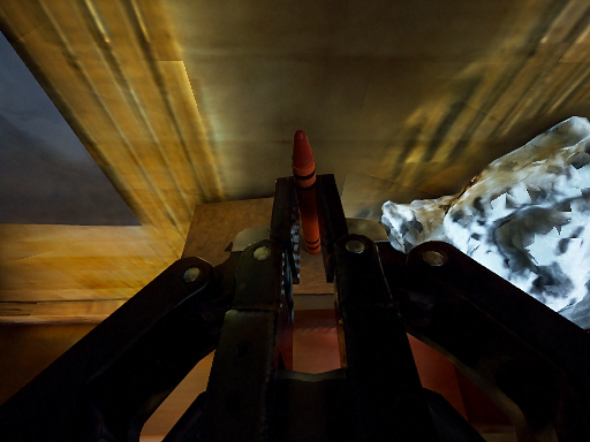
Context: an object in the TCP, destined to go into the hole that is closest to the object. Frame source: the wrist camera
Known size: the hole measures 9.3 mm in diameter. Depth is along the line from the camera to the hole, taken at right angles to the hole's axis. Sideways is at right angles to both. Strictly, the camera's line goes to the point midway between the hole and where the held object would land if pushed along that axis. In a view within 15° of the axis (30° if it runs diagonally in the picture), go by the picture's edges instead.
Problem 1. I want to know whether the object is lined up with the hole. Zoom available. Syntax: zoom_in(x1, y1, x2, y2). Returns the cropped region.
zoom_in(230, 190, 350, 310)
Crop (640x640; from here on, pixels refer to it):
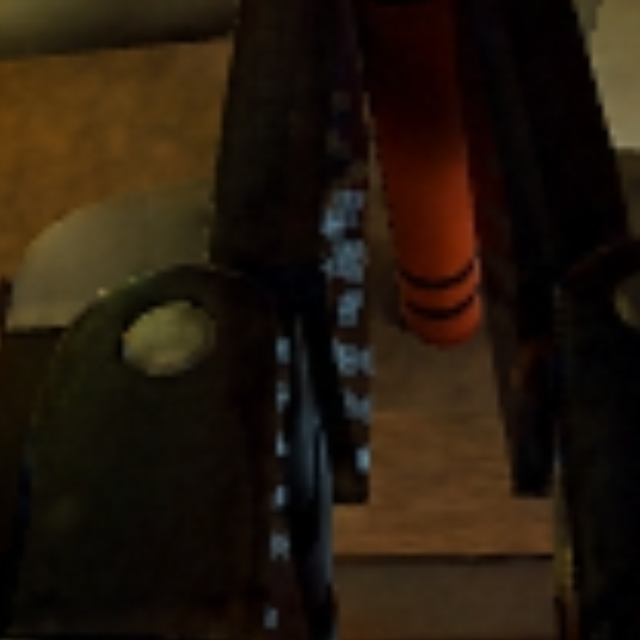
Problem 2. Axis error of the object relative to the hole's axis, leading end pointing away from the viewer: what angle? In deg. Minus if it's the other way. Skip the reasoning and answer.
+4.9
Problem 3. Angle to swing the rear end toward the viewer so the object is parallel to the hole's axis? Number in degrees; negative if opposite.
-4.9
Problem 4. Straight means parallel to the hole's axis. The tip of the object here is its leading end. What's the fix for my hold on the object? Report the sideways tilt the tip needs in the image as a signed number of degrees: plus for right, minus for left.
9.3°
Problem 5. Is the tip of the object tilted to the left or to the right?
The tip is tilted to the left.
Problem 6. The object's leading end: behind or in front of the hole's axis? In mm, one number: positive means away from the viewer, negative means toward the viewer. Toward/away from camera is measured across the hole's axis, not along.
-5.3
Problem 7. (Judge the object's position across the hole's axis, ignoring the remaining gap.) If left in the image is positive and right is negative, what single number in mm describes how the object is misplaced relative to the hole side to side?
-1.1 mm
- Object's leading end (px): x=443, y=316
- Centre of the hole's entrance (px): x=415, y=289
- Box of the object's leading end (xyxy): [406, 283, 479, 350]
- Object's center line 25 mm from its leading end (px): x=429, y=199
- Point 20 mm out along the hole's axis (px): x=364, y=200
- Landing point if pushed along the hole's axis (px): x=447, y=323
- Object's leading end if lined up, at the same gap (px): x=411, y=282
